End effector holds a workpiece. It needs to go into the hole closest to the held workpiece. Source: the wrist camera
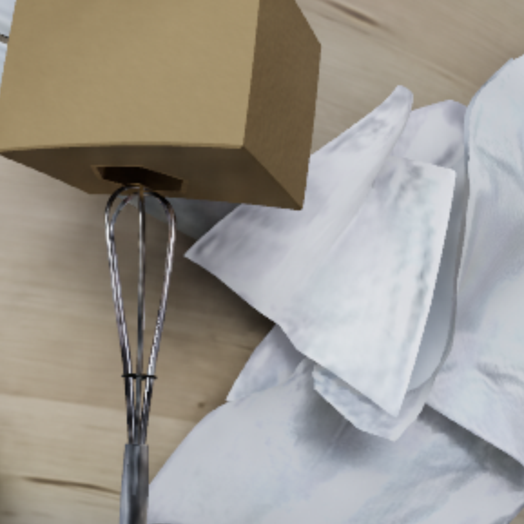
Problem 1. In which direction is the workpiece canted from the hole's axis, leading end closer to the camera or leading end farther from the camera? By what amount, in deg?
farther, 7 degrees
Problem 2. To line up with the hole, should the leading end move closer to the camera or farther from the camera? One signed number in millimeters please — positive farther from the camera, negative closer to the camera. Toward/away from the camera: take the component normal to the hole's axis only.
-3
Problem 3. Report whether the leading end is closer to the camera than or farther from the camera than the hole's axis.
farther
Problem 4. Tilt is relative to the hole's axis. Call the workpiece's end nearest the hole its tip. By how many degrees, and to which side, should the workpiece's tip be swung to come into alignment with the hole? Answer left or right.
8 degrees, right
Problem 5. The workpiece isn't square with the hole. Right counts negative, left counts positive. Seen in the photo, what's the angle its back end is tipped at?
-8°
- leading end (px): x=140, y=184
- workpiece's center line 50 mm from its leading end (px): x=138, y=382
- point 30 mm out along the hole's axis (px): x=121, y=296
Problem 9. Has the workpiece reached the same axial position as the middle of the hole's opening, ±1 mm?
yes
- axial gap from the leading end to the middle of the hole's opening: 1 mm
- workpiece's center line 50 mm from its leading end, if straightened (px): x=109, y=379
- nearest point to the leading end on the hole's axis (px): x=140, y=181
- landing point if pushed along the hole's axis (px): x=141, y=181
